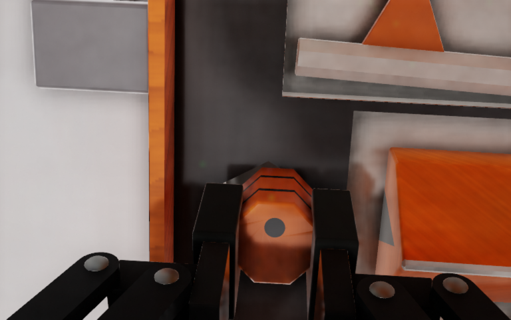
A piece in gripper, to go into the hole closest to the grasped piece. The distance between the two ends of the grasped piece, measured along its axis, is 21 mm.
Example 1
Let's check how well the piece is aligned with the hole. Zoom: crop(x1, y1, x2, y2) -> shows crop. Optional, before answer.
crop(130, 80, 350, 300)
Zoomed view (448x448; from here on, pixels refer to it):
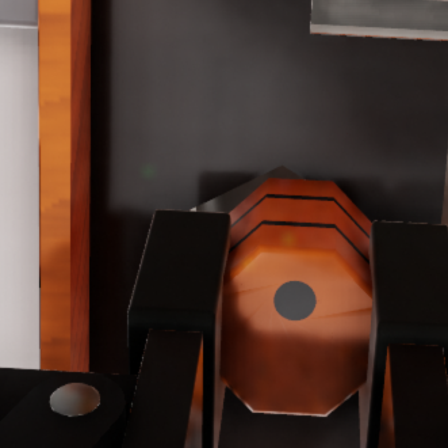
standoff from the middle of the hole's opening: 1.0 mm
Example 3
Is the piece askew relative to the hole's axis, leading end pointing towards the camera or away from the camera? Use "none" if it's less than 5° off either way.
none
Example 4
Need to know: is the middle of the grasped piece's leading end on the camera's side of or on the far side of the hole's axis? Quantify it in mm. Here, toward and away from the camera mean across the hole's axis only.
2.1 mm to the camera's side
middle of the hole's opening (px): (277, 264)
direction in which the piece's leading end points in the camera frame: [0.05, -0.26, 0.96]
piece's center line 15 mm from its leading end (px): (294, 307)
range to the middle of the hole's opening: 12.2 cm
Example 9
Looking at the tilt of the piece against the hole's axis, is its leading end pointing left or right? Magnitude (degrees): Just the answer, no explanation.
1° left
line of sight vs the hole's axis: 20°
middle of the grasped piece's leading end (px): (297, 250)
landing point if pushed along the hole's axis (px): (297, 247)
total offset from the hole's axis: 2.8 mm
